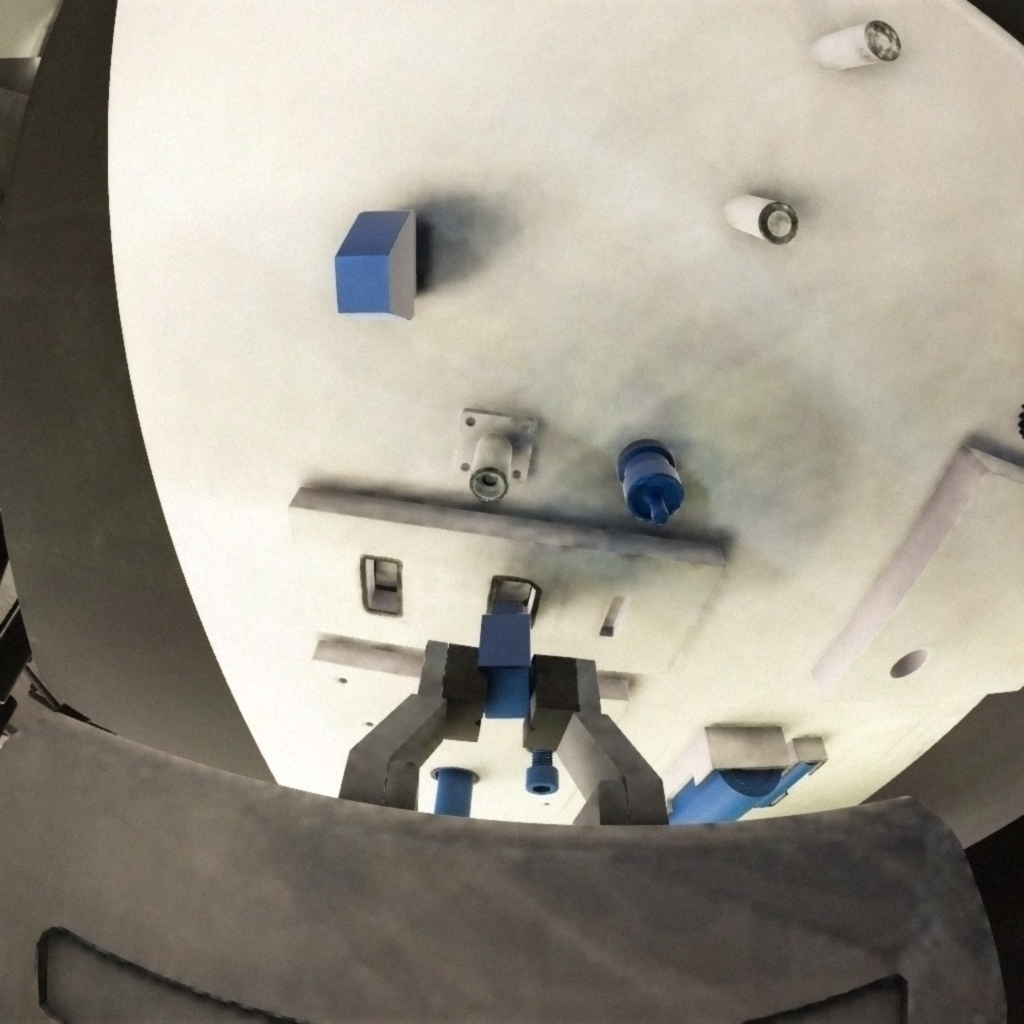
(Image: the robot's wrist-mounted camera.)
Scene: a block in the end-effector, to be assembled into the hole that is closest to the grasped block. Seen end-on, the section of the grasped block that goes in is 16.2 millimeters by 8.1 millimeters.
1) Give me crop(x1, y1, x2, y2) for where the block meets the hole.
crop(430, 560, 610, 740)
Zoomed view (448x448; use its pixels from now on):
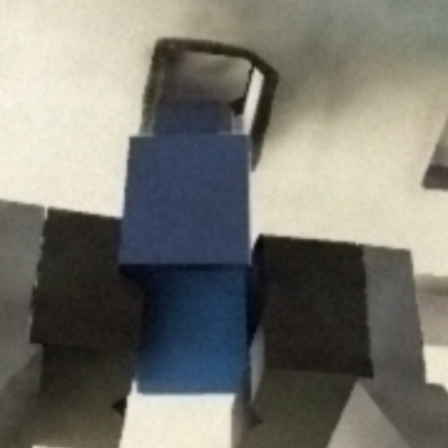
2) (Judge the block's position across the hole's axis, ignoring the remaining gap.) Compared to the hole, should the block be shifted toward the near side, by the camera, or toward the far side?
Toward the far side, 0.6 mm.
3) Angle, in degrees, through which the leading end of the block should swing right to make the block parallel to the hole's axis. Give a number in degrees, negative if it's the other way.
1
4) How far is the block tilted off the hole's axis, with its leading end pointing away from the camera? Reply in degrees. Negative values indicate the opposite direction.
3
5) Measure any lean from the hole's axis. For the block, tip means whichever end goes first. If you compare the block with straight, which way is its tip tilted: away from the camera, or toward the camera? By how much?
Away from the camera, 3 degrees
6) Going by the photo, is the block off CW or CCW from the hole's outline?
It's off 11° CCW.
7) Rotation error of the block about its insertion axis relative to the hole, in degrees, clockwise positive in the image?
-11
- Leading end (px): (197, 154)
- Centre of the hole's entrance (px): (205, 118)
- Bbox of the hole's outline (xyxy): [148, 49, 262, 176]
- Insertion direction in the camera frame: [0.04, -0.60, 0.80]
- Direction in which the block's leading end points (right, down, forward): [0.02, -0.56, 0.83]
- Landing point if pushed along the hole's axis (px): (199, 113)
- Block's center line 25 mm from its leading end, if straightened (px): (184, 349)
